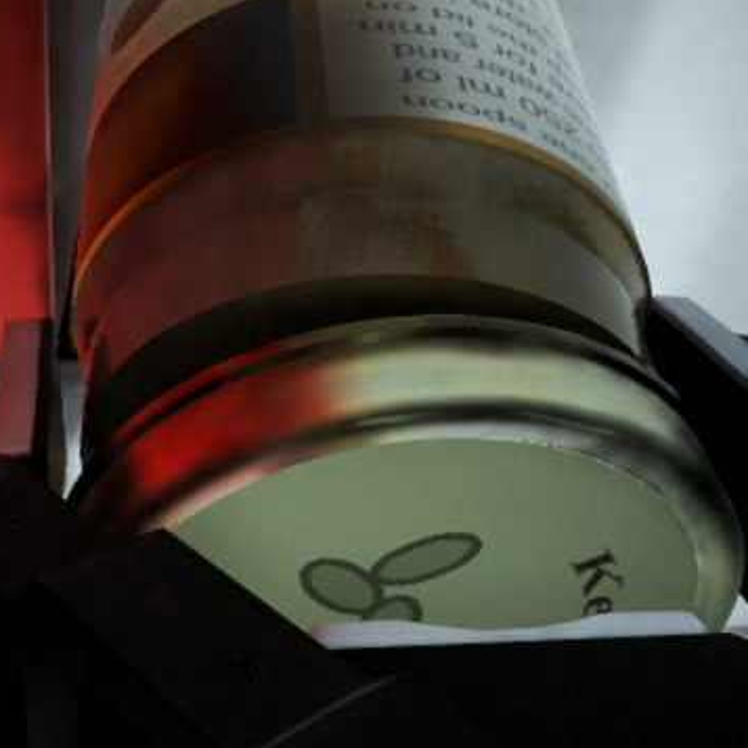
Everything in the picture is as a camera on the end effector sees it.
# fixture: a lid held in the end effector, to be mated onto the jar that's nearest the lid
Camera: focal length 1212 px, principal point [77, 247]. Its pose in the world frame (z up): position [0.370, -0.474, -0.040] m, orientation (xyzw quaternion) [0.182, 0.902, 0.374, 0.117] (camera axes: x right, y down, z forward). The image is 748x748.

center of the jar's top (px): [362, 467]
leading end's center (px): [375, 551]
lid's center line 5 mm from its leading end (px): [385, 588]
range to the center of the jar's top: 15.0 cm
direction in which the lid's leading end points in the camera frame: [-0.02, -0.63, 0.77]
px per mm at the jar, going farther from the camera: 4.8
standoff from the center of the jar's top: 8 mm
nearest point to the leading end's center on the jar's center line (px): [369, 530]
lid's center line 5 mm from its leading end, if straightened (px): [380, 591]
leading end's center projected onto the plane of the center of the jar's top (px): [369, 489]

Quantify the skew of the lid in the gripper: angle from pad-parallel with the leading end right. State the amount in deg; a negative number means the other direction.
0

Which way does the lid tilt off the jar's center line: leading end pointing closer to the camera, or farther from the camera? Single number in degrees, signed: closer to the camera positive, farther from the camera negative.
-5

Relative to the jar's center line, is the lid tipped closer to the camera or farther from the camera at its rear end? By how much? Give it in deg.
5 deg closer

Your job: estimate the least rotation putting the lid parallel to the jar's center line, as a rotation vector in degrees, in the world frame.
[-4, 8, 0]

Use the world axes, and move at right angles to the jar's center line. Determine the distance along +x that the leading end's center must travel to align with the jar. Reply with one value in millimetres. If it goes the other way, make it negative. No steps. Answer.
-1

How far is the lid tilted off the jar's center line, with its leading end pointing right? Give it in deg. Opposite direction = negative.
-7

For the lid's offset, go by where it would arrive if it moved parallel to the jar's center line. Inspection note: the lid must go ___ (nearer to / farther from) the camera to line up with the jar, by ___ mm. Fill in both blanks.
Nearer to, 5 mm

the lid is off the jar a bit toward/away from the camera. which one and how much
away, 5 mm

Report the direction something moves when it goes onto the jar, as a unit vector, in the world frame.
[0.00, 0.00, -1.00]

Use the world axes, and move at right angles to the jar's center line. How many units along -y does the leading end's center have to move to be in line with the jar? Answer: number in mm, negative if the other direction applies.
+5
